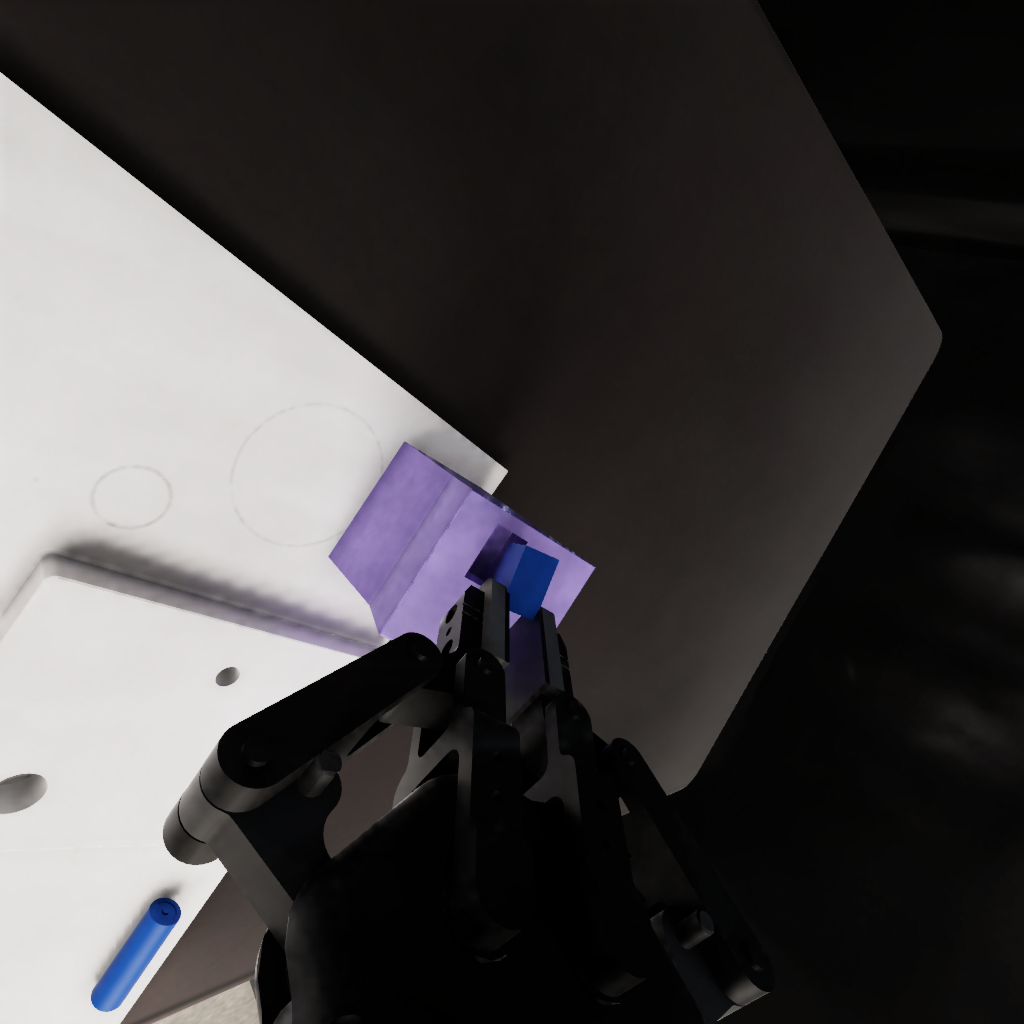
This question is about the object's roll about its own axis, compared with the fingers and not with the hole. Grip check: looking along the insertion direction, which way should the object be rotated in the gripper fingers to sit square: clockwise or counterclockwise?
Clockwise
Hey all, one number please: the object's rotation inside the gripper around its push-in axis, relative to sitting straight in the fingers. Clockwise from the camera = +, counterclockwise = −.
-7°
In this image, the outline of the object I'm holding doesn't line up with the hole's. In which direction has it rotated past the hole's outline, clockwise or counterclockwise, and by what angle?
Counterclockwise, 7°.
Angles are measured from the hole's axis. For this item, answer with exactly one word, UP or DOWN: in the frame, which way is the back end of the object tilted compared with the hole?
UP
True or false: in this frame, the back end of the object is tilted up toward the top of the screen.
True
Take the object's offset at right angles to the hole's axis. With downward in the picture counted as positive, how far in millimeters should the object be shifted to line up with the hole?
-4 mm
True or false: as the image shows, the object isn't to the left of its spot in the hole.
True
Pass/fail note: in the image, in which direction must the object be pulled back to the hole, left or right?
Left
